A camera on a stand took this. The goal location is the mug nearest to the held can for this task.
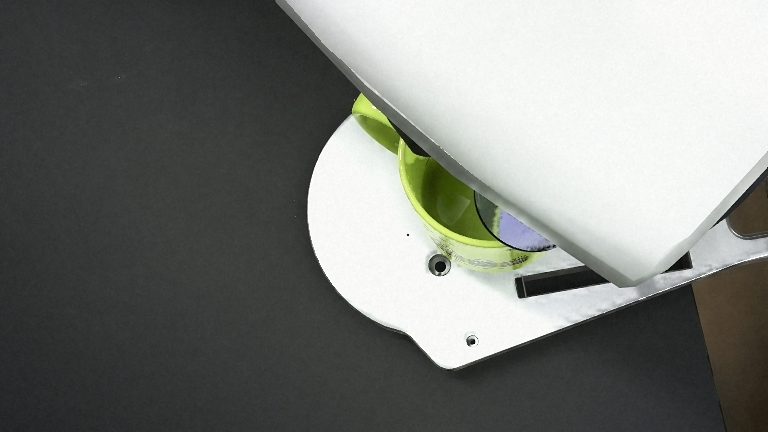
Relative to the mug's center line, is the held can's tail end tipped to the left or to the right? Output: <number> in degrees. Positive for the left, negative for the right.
-7
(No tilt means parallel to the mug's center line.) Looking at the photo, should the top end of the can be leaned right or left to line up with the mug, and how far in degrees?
Left, 7°
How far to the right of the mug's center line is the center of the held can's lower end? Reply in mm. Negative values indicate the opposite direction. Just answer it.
17
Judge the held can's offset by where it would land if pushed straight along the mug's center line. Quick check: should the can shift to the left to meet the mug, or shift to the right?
It should shift to the left.
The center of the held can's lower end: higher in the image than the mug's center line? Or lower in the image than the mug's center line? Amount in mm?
Lower, 20 mm
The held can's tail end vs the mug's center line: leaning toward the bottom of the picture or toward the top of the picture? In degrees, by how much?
Down, 4 deg
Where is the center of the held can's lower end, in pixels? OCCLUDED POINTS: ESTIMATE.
(531, 194)
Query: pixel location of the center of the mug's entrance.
(491, 154)
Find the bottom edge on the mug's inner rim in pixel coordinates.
(493, 241)
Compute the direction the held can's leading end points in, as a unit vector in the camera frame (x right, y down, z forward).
[-0.01, 0.13, 0.99]
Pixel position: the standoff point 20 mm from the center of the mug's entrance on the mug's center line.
(491, 142)
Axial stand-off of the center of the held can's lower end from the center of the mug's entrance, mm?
Can't tell exactly when looking along the axis: probably 0 to 29 mm. A look from the side would help.
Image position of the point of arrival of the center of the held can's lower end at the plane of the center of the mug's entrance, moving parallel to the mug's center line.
(531, 195)
